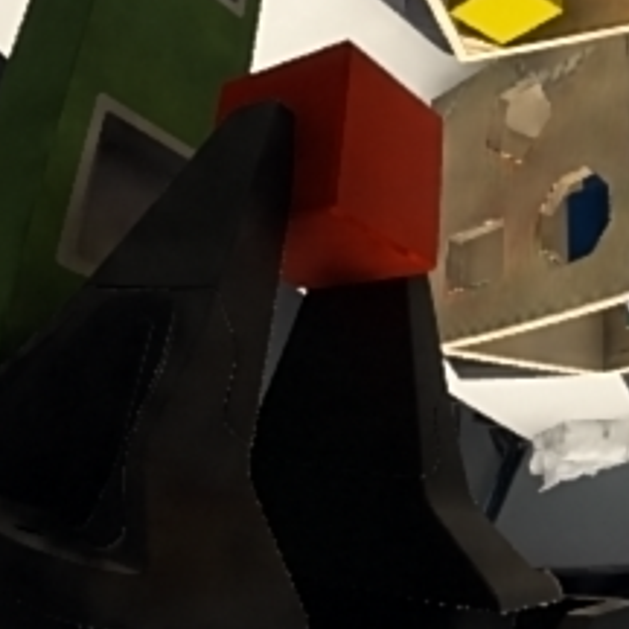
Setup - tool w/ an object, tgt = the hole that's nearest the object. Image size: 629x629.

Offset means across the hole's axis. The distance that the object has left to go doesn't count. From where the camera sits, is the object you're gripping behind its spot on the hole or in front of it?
Behind
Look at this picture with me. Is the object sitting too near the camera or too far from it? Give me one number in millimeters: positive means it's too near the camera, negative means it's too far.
-2 mm
